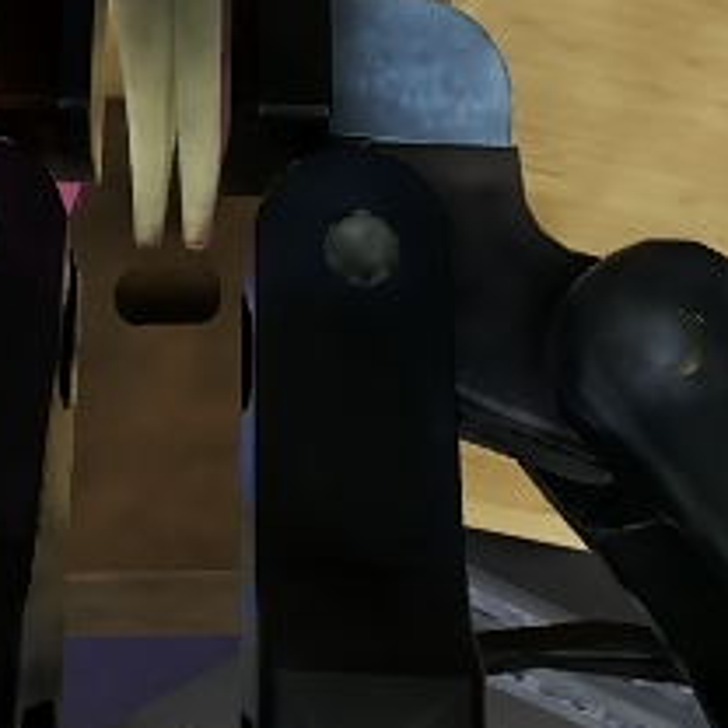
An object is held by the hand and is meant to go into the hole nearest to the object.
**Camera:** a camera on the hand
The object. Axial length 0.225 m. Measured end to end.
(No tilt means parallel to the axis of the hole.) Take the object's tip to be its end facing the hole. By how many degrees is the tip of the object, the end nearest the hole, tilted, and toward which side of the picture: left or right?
3° to the left
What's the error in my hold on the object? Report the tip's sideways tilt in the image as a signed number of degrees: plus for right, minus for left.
-3°
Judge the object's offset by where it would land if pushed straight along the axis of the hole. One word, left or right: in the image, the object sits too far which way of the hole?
right
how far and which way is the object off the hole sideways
2.2 mm right
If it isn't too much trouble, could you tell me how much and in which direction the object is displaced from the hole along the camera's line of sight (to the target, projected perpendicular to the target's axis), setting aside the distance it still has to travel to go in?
7.5 mm away from the camera
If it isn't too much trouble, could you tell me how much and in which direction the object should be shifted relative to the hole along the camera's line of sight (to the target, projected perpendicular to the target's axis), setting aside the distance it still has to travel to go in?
7.5 mm toward the camera
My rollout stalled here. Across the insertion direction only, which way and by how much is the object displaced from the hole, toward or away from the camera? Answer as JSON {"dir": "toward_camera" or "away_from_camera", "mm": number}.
{"dir": "away_from_camera", "mm": 7.5}
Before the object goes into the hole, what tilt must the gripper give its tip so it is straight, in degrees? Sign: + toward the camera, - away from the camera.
+10°
